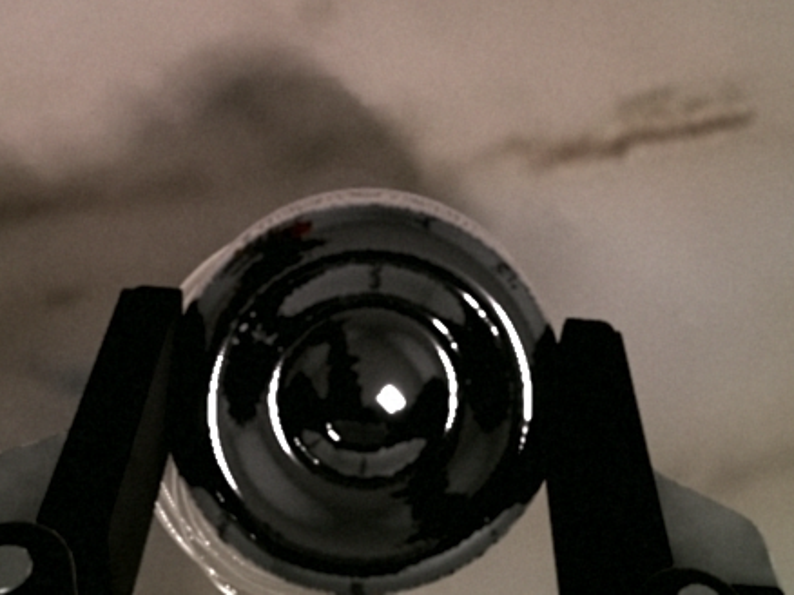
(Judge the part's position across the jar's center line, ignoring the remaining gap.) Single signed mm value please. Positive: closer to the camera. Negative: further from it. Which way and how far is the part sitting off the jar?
23
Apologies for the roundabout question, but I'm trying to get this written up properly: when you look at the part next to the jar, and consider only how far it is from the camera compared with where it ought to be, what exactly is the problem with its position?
It's too close to the camera
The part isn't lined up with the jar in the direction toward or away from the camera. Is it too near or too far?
Too near
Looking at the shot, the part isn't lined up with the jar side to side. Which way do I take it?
Left
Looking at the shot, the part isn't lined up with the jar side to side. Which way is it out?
Right
